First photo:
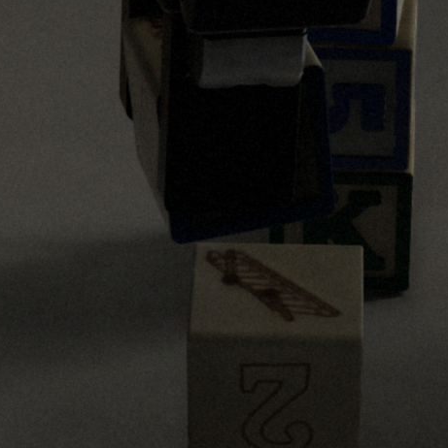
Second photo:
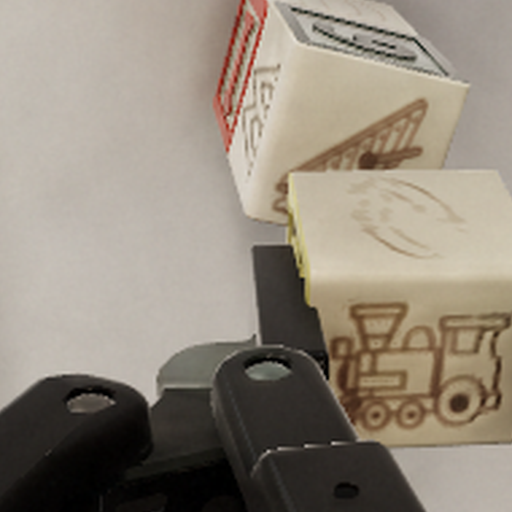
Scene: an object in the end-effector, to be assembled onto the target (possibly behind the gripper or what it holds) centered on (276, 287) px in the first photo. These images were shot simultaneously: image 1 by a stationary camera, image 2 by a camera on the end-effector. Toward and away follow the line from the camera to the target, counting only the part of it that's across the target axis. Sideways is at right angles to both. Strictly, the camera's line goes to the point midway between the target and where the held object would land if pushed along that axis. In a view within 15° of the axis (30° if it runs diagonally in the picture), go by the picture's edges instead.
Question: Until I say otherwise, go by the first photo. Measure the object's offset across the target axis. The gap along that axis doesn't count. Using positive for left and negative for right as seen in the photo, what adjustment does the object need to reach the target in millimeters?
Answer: -7 mm

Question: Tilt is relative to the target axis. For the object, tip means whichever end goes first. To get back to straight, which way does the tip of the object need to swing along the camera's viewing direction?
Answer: Away from the camera

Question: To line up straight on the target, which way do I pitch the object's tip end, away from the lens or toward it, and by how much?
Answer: Away from the lens, 3°

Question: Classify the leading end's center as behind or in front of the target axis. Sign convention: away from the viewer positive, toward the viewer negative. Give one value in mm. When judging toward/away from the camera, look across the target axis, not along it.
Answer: -2

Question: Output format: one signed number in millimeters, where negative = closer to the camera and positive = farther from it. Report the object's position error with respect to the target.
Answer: -2

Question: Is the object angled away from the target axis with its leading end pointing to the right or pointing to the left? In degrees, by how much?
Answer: right, 5°

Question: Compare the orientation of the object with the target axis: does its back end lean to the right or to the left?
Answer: left

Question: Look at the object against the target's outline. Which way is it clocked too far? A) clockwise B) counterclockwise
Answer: B

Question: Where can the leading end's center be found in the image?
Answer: (234, 189)

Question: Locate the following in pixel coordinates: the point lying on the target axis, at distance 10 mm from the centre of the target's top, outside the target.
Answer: (277, 240)

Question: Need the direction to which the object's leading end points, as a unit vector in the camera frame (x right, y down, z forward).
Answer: [0.12, 0.86, 0.50]

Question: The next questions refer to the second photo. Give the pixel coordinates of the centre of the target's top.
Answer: (359, 152)

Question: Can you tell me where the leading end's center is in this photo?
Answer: (387, 253)

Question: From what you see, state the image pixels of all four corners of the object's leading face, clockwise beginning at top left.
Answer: (288, 167), (496, 165), (476, 331), (283, 336)

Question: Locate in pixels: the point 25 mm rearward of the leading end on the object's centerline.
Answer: (416, 348)

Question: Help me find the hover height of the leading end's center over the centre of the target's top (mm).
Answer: 22 mm

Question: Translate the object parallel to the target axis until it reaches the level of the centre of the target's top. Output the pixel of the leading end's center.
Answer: (357, 196)

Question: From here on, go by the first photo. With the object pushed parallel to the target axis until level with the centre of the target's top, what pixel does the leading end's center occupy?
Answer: (235, 293)

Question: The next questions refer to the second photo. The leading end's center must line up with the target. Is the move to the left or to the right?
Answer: right

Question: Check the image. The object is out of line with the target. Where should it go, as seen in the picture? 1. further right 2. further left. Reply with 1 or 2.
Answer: 1

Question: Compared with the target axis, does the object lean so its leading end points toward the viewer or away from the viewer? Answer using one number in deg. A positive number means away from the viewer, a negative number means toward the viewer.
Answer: -2
